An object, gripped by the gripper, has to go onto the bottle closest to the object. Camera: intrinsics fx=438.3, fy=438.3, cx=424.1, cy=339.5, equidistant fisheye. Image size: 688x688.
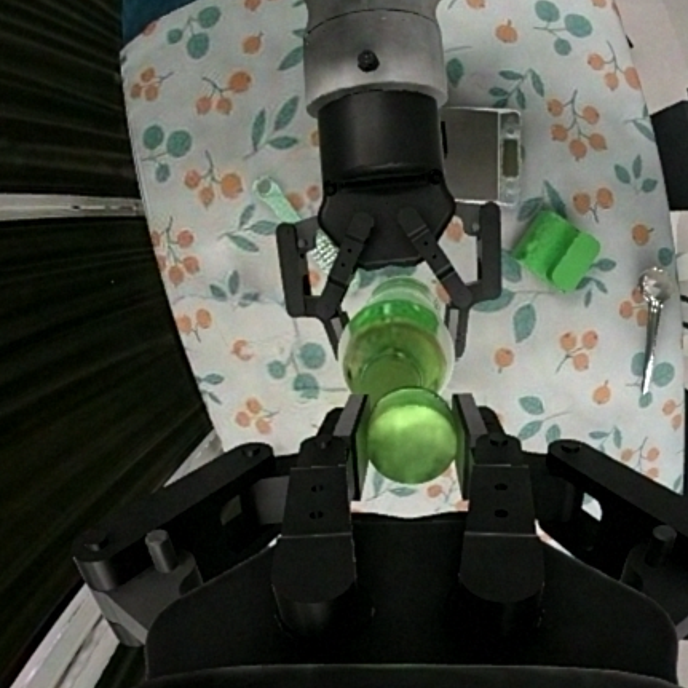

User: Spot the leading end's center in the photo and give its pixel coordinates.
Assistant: (411, 425)
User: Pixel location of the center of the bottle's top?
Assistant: (389, 396)
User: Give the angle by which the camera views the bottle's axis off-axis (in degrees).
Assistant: 22 degrees
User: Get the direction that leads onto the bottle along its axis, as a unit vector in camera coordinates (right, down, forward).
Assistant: [-0.01, -0.24, 0.97]
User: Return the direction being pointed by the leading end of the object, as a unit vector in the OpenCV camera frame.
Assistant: [-0.03, -0.24, 0.97]
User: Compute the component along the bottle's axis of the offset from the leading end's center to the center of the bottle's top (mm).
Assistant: 27.6 mm
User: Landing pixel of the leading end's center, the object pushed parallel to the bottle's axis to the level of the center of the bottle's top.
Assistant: (412, 397)
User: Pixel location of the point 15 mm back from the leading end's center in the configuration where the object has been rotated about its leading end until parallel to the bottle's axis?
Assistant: (410, 444)
